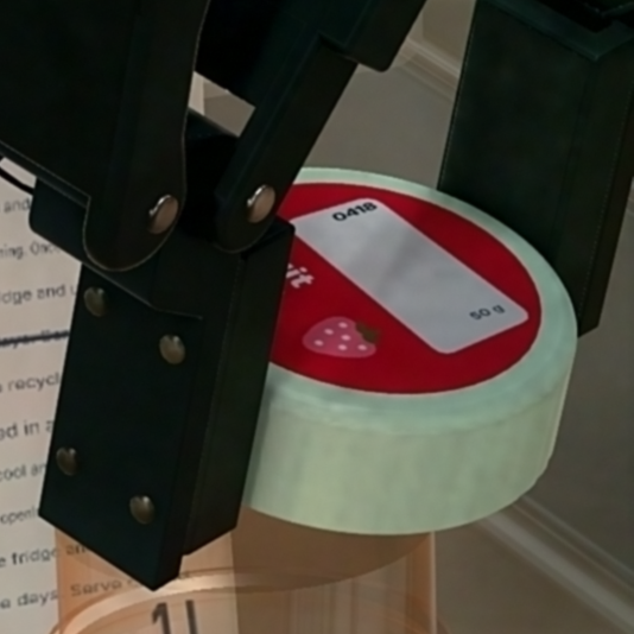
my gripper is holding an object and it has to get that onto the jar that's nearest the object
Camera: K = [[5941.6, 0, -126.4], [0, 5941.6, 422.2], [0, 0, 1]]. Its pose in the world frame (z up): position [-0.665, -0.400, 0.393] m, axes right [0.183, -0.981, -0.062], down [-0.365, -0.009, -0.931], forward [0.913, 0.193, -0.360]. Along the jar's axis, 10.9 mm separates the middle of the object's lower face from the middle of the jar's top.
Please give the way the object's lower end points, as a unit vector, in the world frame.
[0.23, 0.23, -0.95]

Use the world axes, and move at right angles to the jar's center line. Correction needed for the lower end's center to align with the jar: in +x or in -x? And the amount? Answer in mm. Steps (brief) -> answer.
Move right ≈ -12.2 mm, along [0.13, -0.99, 0.00]
Move away from the camera ≈ -11.2 mm, along [0.99, 0.13, 0.00]
x: -12.2 × 0.13 + -11.2 × 0.99 = -12.7 mm
Answer: 12.7 mm -x

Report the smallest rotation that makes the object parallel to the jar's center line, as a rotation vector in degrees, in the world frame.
[-14, 13, 0]

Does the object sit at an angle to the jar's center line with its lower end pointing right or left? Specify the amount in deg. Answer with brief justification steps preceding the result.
Lower end at (337, 400)
10 mm back along its center line: (351, 336)
If it were straight, that would be at (334, 326)
The difference has a component of 16.0 px right
At about 8.04 px/mm, that's 16.0 / 8.04 = 2.0 mm
Its top leans asin(2.0 / 10) = 12° that way, so its lower end points left
Answer: 12° left

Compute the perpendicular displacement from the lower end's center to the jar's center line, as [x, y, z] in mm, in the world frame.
[-12.7, 10.6, 0.0]

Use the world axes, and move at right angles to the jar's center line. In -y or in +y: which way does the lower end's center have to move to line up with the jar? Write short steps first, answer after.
Move right ≈ -12.2 mm, along [0.13, -0.99, 0.00]
Move away from the camera ≈ -11.2 mm, along [0.99, 0.13, 0.00]
y: -12.2 × -0.99 + -11.2 × 0.13 = 10.6 mm
Answer: +y

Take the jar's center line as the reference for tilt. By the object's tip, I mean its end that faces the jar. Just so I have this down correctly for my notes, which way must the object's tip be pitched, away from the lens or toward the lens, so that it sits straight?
Toward

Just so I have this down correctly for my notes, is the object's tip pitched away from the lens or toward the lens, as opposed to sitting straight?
Away

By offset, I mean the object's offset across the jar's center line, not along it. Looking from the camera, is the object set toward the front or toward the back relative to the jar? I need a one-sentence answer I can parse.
It is set toward the back.

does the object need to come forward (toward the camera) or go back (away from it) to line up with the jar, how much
forward, 11.2 mm

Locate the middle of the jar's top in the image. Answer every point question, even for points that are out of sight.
(243, 518)

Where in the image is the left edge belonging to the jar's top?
(52, 525)

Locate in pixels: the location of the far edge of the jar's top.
(242, 448)

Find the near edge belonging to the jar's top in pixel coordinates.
(245, 593)

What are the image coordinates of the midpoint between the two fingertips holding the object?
(318, 459)

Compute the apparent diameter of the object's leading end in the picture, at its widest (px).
440

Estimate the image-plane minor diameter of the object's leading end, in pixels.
252

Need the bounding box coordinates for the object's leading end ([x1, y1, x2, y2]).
[119, 272, 553, 536]

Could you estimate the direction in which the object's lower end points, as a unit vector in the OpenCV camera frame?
[-0.13, 0.80, 0.59]

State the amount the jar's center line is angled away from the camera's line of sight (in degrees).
68

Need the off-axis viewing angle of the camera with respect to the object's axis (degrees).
55

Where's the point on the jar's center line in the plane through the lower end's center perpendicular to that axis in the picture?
(240, 437)

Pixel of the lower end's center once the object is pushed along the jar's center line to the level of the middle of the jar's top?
(340, 481)
